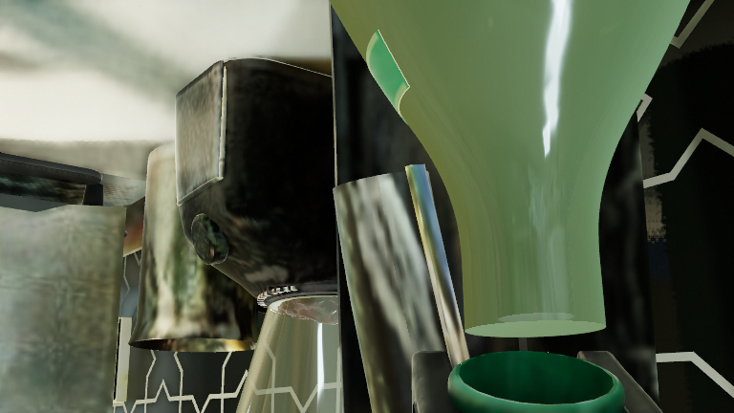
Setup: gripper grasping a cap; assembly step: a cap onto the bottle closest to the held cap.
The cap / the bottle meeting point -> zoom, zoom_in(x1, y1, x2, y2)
zoom_in(440, 163, 690, 413)
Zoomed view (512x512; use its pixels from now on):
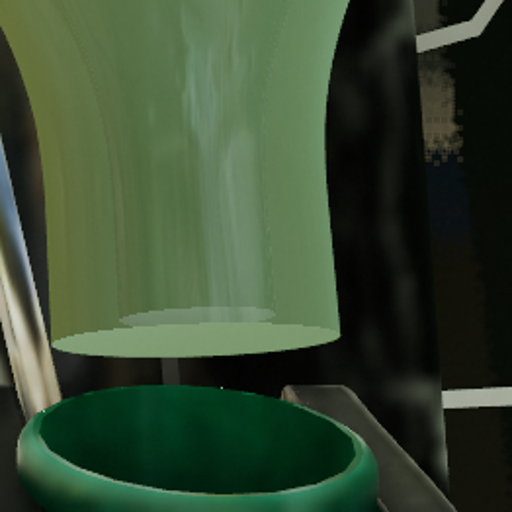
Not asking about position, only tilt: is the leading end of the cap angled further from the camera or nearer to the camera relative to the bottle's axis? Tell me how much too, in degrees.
nearer, 23°
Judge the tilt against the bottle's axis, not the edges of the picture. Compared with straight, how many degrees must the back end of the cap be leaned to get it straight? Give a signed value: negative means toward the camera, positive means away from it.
-23°
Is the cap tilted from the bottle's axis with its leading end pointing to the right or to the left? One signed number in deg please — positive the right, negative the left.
5
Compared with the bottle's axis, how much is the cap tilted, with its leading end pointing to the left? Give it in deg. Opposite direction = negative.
-5
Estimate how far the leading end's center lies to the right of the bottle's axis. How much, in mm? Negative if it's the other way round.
-0.4
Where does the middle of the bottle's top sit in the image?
[193, 341]
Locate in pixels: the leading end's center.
[194, 435]
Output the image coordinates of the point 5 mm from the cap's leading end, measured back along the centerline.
[193, 489]
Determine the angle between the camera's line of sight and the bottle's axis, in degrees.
83°
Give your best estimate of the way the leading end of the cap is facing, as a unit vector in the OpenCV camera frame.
[0.00, -0.99, -0.13]
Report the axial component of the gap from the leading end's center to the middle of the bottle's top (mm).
8.2 mm
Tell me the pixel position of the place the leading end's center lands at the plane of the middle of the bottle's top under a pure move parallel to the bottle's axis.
[188, 342]
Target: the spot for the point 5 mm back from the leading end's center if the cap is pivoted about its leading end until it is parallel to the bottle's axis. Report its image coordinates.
[198, 493]
